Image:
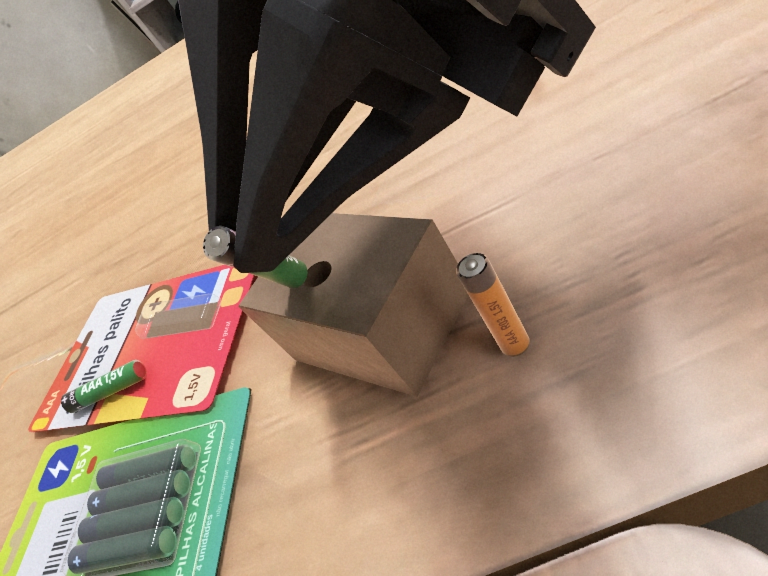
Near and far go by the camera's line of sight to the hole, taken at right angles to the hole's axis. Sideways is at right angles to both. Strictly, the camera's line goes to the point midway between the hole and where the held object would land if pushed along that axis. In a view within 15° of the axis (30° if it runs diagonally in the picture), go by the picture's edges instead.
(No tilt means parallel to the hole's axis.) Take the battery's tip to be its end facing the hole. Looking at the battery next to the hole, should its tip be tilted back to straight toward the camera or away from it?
Its tip should be tilted back toward the camera.
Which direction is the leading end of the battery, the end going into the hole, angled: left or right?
right
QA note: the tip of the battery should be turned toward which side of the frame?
Left
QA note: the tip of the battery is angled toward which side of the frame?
Right
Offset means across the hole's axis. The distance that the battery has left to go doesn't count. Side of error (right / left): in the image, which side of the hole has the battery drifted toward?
Left
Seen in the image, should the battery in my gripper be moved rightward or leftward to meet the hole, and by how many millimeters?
Rightward, 6 mm
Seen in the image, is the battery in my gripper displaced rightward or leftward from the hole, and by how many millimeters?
Leftward, 6 mm
